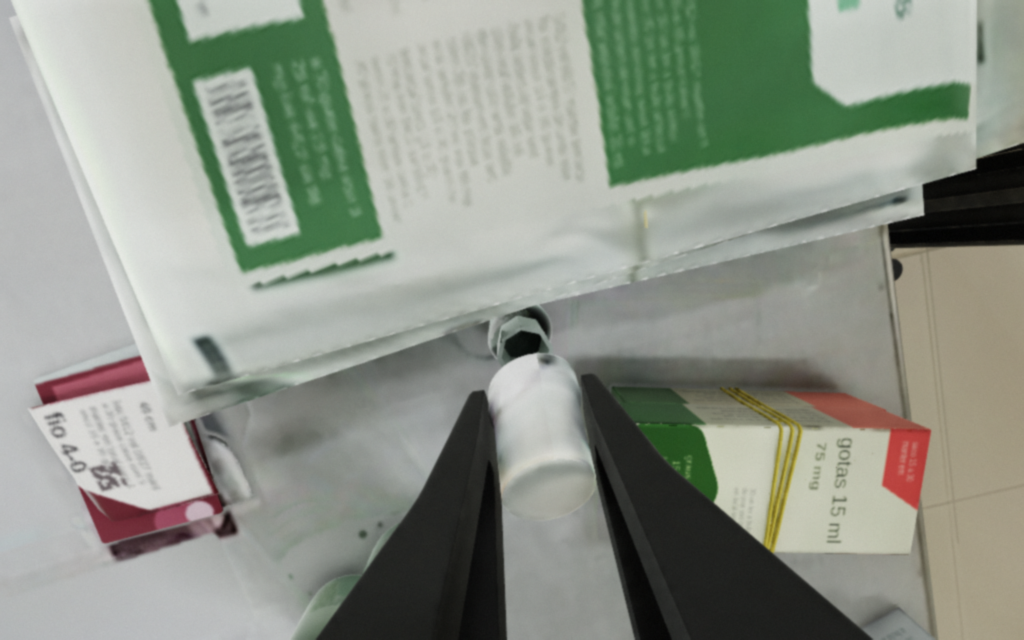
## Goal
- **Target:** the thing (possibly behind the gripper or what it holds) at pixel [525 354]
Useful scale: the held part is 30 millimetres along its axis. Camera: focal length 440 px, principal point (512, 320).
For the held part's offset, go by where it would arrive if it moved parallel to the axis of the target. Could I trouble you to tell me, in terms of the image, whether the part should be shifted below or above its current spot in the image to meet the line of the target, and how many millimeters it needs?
Above, 2 mm
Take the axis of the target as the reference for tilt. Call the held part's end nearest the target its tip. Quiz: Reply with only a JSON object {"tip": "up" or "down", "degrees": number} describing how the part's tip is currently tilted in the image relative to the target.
{"tip": "up", "degrees": 24}
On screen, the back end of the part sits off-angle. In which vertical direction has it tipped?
Down
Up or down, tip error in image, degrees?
Up 24°
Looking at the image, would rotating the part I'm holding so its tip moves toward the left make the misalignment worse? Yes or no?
Yes
